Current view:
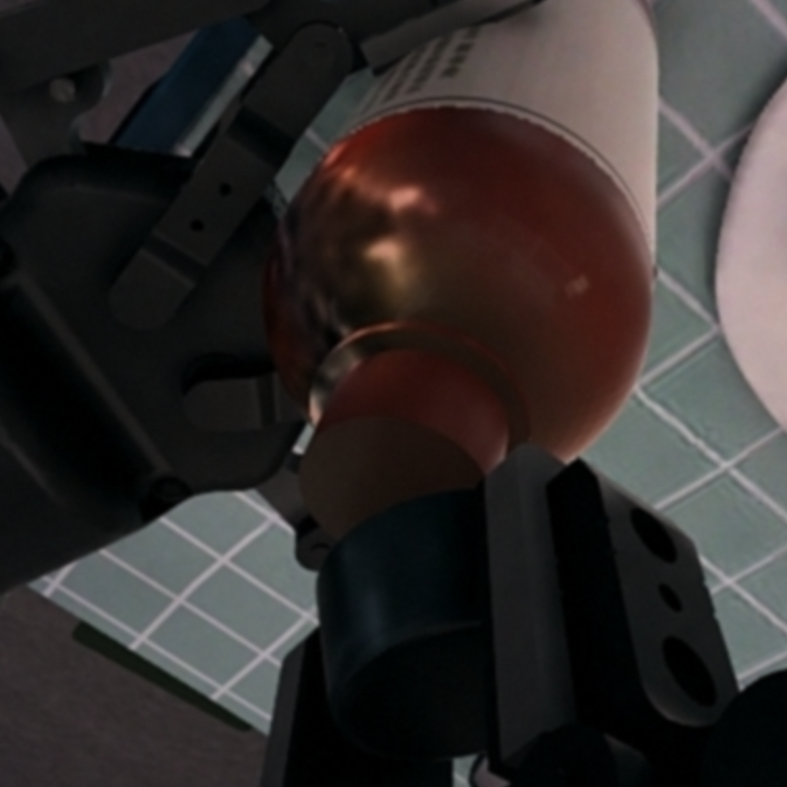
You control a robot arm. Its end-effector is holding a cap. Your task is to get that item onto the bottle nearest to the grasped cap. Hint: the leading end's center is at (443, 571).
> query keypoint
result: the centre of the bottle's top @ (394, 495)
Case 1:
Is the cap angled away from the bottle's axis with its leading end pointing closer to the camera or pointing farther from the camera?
Closer
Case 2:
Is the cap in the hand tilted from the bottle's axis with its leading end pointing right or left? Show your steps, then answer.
Leading end at (443, 571)
10 mm back along its center line: (459, 644)
If it were straight, that would be at (426, 638)
The difference has a component of 33.7 px right
At about 8.87 px/mm, that's 33.7 / 8.87 = 3.8 mm
Its rear end leans asin(3.8 / 10) = 22° that way, so its leading end points left
=> Left
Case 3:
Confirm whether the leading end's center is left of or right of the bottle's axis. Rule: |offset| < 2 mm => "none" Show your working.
Leading end at (443, 571), bottle at (394, 495)
Gap along the axis ≈ 7.6 mm
Pushed straight on, it lands at (454, 527)
Its miss has a component of 67.0 px right
Scale that way ≈ 7.91 px/mm
Offset = 67.0 / 7.91 = 8.5 mm
=> Right
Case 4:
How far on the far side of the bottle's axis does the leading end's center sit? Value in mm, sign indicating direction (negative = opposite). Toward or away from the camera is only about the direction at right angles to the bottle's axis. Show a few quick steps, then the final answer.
Leading end at (443, 571), bottle at (394, 495)
Gap along the axis ≈ 7.6 mm
Pushed straight on, it lands at (454, 527)
Its miss has a component of 14.0 px farther from the camera
Scale that way ≈ 5.64 px/mm
Offset = 14.0 / 5.64 = 2.5 mm
=> 2.5
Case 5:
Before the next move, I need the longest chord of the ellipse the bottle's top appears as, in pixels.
198
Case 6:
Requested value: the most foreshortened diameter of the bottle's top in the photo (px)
141
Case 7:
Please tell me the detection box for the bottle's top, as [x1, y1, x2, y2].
[298, 416, 492, 565]
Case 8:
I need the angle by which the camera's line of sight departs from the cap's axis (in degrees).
56
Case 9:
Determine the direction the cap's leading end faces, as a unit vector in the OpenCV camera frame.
[-0.21, -0.64, 0.74]
